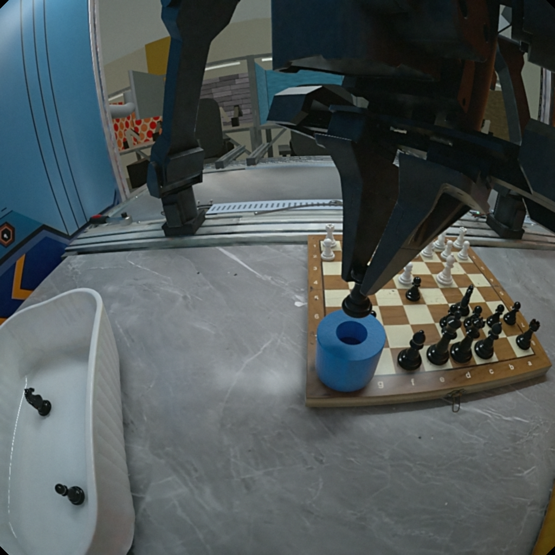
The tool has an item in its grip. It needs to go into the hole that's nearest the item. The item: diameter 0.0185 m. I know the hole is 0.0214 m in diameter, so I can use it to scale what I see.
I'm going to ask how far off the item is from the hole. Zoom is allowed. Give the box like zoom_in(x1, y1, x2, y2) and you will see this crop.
zoom_in(290, 230, 410, 350)
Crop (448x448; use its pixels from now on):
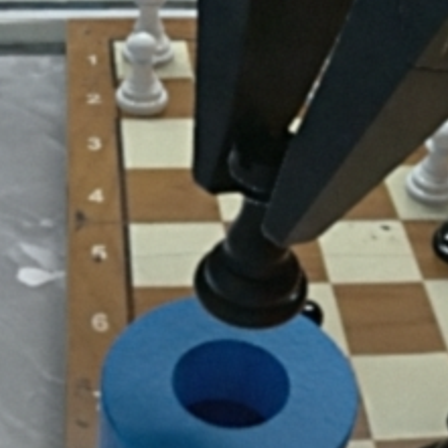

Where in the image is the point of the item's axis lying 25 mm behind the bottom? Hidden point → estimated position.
(269, 164)

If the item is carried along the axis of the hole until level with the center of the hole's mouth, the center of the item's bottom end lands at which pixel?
(232, 395)

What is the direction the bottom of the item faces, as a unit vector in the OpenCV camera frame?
[0.07, 0.80, 0.59]

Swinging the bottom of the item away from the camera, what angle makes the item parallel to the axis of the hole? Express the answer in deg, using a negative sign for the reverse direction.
0

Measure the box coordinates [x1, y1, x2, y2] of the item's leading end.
[191, 254, 306, 334]

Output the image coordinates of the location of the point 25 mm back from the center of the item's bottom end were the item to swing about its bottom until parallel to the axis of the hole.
(268, 163)

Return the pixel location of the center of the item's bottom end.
(249, 292)

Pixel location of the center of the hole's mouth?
(231, 382)

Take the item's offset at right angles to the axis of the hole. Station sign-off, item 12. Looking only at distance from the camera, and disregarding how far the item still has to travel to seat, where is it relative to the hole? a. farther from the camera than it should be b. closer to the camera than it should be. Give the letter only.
b

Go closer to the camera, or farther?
Farther.

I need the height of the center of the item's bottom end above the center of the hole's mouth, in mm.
24.7 mm

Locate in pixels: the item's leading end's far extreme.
(255, 254)
